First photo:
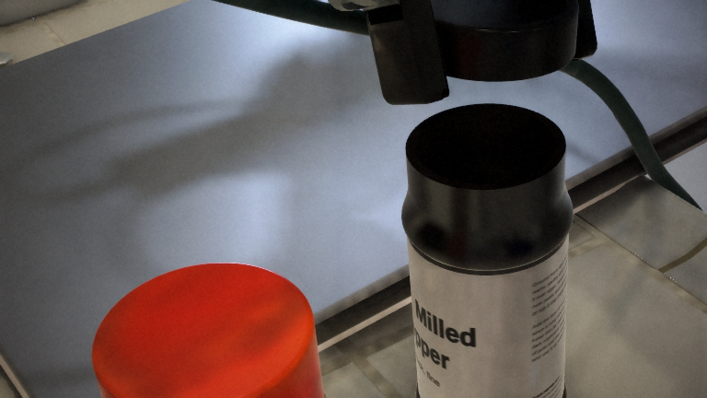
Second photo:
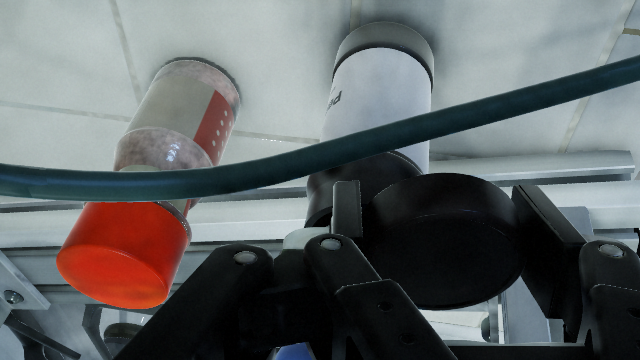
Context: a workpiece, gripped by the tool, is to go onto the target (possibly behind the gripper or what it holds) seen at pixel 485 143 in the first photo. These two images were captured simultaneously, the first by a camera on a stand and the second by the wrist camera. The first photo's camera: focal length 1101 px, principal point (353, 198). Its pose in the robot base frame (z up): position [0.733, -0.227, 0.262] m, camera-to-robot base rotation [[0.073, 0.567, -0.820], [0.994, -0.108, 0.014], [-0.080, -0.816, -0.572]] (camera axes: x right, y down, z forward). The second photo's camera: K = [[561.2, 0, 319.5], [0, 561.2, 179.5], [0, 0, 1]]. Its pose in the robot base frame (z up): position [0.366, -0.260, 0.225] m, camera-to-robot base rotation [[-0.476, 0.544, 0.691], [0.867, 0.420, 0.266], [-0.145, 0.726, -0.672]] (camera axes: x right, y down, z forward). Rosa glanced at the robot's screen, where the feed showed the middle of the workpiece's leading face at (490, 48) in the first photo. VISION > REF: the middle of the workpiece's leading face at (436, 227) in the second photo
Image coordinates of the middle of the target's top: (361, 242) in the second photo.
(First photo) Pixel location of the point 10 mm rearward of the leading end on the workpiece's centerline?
(491, 13)

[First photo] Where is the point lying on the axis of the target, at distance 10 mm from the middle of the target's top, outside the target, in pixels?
(484, 109)

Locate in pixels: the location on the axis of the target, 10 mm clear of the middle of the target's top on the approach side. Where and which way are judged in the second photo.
(358, 267)

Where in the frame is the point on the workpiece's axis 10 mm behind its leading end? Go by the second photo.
(440, 255)

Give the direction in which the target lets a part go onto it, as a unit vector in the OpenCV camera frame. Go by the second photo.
[0.15, -0.73, 0.67]

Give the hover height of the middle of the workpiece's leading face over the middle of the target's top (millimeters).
9.6

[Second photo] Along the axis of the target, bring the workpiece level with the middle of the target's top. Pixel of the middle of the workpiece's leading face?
(436, 202)

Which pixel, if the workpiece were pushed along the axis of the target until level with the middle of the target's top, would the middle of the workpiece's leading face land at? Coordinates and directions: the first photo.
(490, 80)

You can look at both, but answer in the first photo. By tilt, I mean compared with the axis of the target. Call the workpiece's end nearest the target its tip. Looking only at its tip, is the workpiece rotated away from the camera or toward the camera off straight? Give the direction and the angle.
Toward the camera, 6°

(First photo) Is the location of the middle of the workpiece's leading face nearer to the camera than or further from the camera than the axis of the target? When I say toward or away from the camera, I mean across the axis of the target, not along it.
further

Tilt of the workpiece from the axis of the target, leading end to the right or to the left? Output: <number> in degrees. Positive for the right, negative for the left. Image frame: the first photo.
-3

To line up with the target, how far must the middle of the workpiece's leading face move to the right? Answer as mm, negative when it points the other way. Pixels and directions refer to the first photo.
-1.7

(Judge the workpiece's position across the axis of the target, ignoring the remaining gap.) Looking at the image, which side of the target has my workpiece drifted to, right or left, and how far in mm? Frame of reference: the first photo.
Right, 1.7 mm

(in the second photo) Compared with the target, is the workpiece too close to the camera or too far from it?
Too close

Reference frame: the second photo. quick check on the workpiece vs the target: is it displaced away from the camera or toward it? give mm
toward the camera, 23.1 mm
